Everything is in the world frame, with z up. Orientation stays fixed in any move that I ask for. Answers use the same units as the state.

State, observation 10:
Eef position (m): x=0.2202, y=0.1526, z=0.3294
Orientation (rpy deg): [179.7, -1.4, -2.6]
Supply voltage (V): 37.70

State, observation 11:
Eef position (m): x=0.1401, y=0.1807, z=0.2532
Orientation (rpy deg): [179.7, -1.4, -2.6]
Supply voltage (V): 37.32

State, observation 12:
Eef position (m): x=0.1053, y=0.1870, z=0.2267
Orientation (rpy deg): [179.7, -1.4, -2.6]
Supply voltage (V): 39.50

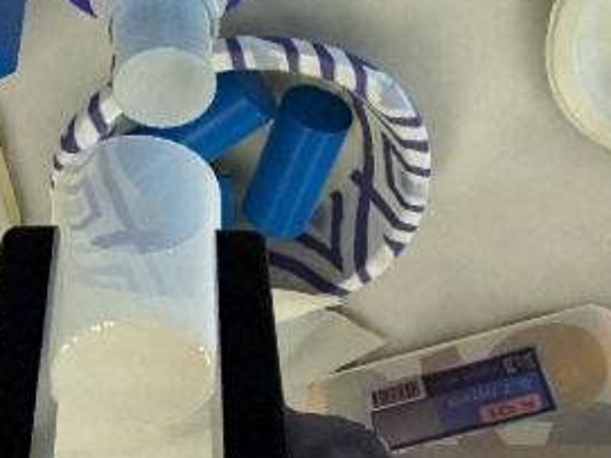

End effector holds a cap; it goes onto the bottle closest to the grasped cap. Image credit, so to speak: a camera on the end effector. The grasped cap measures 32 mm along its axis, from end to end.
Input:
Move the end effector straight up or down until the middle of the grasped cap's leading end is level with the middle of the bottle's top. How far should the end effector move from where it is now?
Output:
x=0.0000, y=0.0000, z=-0.0235
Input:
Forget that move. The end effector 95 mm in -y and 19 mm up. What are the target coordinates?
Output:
x=0.1053, y=0.0920, z=0.2457
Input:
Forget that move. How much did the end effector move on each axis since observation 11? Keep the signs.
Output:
x=-0.0348, y=0.0063, z=-0.0265
